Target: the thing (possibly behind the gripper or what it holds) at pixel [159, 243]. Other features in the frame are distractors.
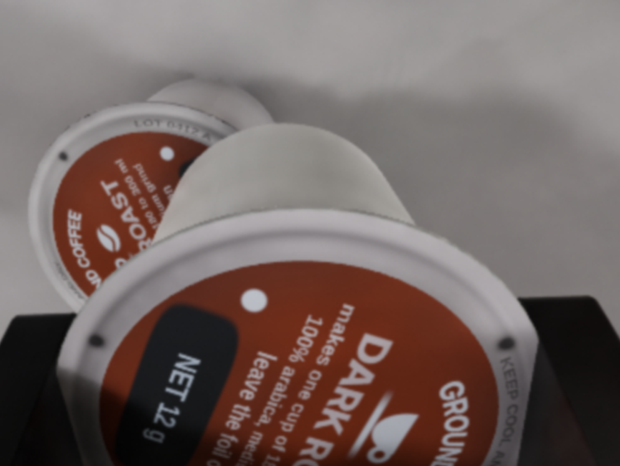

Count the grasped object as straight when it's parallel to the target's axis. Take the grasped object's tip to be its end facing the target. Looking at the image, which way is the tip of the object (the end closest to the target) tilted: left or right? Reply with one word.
left
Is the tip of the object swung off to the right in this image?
No.
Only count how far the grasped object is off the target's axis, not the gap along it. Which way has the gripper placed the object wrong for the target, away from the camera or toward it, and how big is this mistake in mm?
Toward the camera, 12.4 mm.
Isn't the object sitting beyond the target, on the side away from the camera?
No
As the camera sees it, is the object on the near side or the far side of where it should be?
the near side
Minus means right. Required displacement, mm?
18.6 mm
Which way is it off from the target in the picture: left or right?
Right
